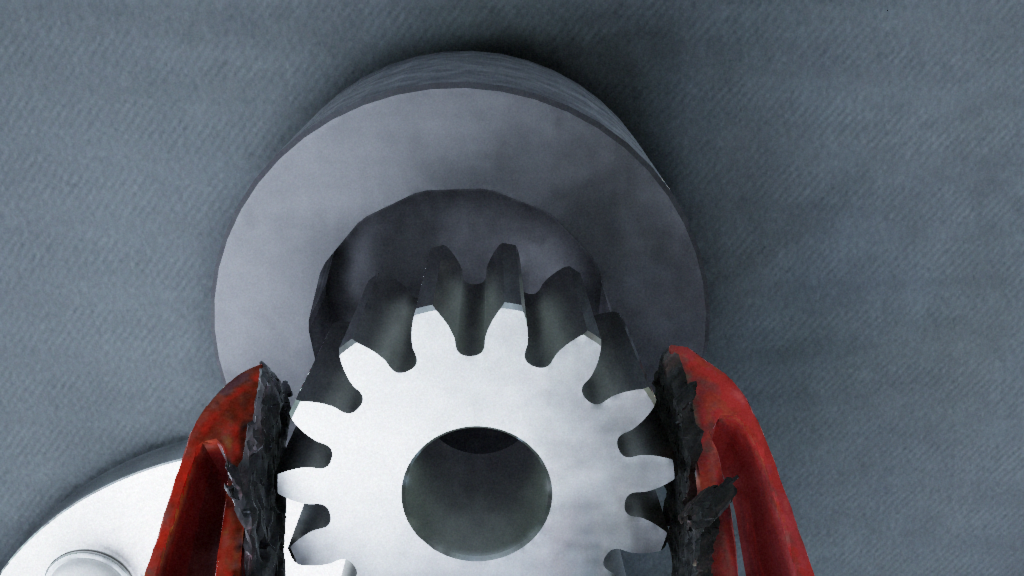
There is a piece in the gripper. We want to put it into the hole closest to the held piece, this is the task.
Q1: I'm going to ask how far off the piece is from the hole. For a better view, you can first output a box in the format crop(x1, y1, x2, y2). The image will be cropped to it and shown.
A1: crop(310, 16, 870, 576)
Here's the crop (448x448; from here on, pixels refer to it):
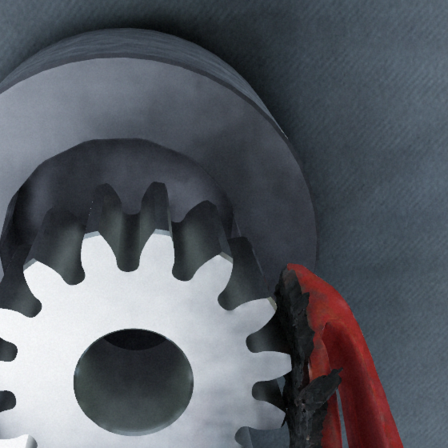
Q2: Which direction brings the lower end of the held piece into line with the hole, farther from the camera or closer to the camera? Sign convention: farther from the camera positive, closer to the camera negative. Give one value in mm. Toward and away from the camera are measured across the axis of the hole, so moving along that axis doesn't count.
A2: -2.5
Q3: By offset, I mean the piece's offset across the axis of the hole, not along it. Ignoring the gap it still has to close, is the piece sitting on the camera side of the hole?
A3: No
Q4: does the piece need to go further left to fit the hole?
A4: yes
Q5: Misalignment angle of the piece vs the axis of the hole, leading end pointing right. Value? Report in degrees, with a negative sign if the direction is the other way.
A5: +0.1
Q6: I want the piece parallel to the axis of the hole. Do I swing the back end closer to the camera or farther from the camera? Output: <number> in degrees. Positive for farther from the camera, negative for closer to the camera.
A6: +3.3
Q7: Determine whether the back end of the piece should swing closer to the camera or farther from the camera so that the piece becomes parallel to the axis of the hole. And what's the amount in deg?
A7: 3.3 degrees farther
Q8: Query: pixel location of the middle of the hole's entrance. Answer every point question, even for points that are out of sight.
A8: (121, 255)
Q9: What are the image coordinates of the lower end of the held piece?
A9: (135, 306)
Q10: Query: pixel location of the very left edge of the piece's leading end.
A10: (4, 299)
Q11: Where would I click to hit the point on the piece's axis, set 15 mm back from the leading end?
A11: (134, 348)
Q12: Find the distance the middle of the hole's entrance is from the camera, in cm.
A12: 13.9 cm
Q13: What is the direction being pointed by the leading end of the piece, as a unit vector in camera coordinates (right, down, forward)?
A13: [-0.02, -0.29, 0.96]
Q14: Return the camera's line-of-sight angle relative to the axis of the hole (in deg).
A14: 22.9
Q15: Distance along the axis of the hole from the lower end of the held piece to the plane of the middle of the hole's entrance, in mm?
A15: 15.1 mm
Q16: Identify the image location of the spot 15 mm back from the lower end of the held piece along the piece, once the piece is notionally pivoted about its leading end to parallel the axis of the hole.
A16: (134, 353)
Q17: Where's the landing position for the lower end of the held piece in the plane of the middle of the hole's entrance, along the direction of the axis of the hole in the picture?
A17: (137, 269)
